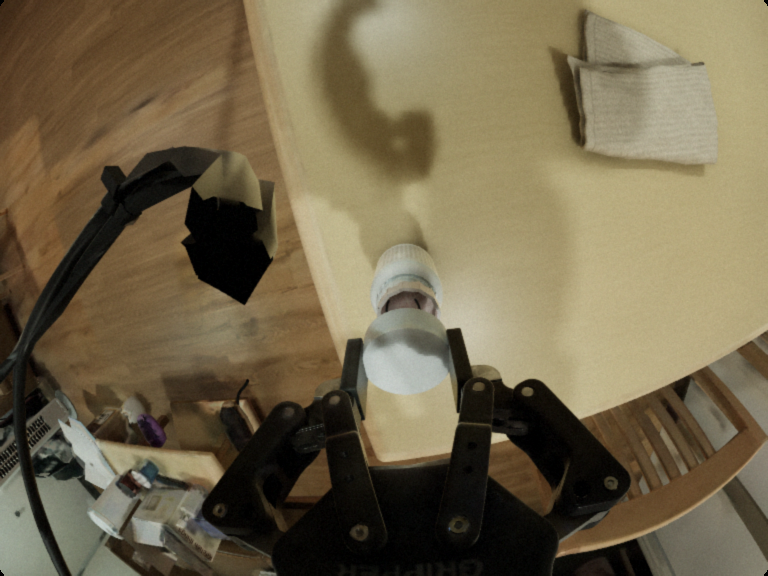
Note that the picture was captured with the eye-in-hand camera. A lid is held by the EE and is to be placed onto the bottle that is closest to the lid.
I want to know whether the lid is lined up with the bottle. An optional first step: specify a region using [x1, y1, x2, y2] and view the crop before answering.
[330, 260, 480, 410]
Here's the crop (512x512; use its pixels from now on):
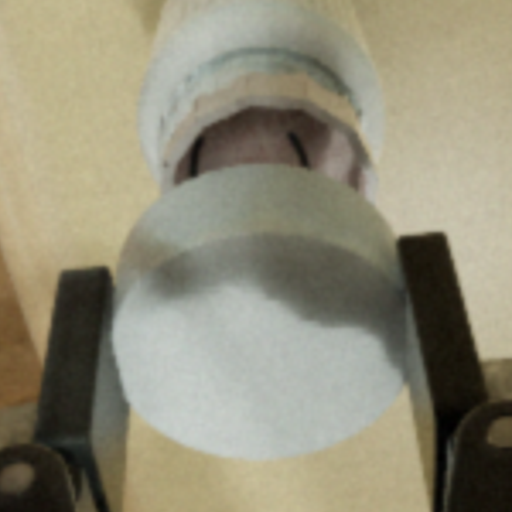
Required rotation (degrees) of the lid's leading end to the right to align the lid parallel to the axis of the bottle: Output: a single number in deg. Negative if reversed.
+0.3
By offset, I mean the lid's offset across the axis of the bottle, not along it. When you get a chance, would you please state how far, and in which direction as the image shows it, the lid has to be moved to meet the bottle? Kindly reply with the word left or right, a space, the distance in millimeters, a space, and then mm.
right 2 mm
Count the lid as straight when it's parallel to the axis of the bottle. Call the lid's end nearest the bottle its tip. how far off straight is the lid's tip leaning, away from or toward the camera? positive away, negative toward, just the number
-9.4°
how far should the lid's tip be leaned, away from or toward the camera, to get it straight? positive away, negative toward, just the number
+9.4°
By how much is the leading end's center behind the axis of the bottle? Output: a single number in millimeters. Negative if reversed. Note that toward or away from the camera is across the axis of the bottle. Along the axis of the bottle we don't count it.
+3
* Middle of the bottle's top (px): [269, 197]
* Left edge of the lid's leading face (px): [117, 289]
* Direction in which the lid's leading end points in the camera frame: [0.03, -0.48, 0.88]
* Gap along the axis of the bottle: 25 mm
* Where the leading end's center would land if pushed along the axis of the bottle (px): [258, 214]
